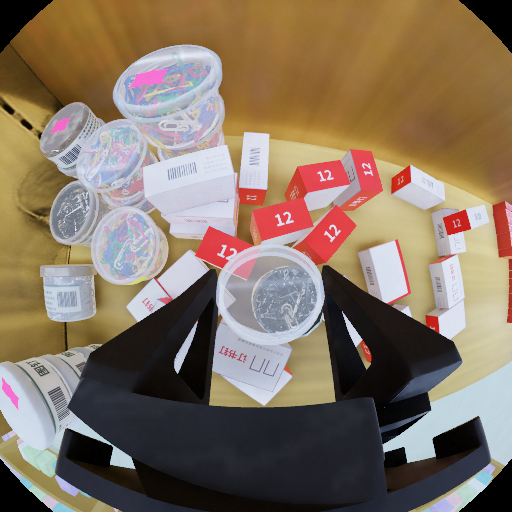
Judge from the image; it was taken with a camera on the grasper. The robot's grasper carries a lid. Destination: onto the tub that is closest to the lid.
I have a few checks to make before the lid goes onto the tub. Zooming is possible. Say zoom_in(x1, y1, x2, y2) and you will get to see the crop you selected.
zoom_in(180, 210, 400, 430)
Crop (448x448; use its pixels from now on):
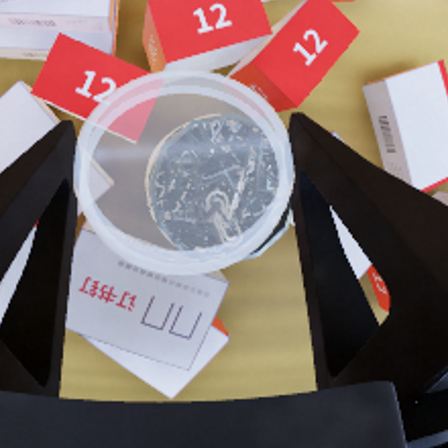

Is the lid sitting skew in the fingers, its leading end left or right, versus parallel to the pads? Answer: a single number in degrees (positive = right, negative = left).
0

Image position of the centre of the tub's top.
[227, 190]

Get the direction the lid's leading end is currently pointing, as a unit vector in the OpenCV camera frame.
[0.06, 0.59, 0.81]

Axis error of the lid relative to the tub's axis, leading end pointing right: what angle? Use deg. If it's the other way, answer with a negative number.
6

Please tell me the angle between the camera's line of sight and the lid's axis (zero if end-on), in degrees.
26 degrees

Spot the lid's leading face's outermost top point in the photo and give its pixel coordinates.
[183, 85]

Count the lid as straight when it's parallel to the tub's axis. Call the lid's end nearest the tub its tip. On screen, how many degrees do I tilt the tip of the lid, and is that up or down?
29°, up

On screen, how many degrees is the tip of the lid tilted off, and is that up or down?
29°, down

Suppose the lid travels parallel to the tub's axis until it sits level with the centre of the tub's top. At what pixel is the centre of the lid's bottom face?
[174, 166]

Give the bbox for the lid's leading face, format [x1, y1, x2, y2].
[78, 86, 289, 274]

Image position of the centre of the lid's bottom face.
[183, 170]

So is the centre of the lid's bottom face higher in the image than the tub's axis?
Yes

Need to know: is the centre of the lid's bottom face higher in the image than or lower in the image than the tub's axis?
Higher
